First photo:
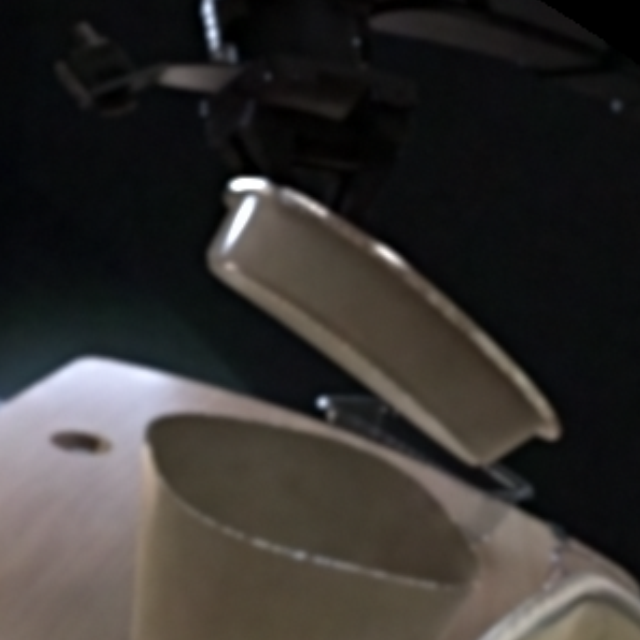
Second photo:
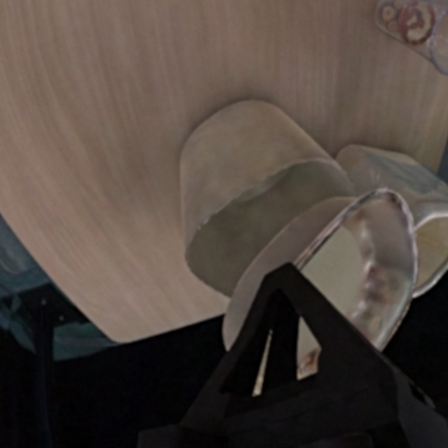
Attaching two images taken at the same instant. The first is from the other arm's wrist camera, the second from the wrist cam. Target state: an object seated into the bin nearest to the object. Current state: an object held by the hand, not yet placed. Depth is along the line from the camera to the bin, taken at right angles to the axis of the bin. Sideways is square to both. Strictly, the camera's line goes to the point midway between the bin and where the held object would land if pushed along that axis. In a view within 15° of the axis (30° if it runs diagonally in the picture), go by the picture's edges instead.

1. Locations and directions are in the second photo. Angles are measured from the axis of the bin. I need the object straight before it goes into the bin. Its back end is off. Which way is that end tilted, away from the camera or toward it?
Toward the camera.
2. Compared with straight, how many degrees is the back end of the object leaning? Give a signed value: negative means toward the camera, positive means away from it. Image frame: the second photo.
-11°
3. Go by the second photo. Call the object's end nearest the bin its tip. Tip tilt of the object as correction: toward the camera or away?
As correction, the tip should be tilted 11° toward the camera.
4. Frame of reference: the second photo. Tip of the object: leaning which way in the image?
Left
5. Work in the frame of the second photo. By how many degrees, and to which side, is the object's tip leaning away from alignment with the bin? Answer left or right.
24 degrees, left
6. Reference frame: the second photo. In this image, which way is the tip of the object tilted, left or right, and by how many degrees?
Left, 24 degrees
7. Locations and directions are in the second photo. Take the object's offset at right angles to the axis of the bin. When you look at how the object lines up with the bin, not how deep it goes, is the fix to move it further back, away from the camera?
Yes
